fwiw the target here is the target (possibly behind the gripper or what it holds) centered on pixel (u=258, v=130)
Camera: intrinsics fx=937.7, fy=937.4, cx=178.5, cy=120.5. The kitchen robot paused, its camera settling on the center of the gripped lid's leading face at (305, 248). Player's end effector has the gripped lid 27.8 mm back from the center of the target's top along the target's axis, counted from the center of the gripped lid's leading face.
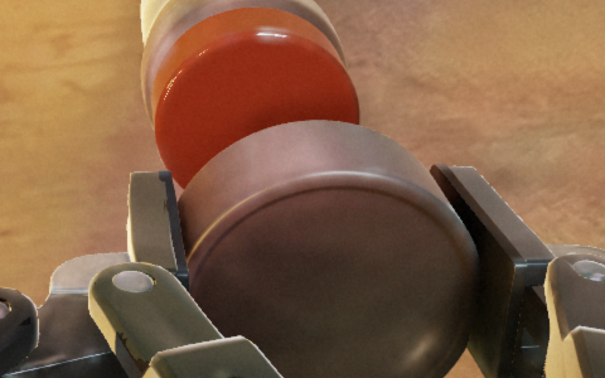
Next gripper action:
Tilt the gripped lid's rear end 4 degrees farther from the camera, pivoting on its leading end. Shift the gripped lid 2 mm left and 9 mm closer to the camera. Then guide it straight on.
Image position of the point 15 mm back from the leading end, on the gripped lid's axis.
(323, 299)
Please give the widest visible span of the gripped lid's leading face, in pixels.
286 px
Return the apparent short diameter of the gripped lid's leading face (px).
240 px
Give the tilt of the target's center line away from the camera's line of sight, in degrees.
31 degrees
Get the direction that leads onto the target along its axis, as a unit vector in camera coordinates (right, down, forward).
[-0.06, -0.48, 0.87]
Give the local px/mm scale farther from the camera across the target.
4.4
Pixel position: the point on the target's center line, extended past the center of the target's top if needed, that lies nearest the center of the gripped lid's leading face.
(281, 210)
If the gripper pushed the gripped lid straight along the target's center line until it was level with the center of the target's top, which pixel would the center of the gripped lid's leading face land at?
(280, 164)
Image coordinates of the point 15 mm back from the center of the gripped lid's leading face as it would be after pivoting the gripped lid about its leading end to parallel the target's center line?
(322, 304)
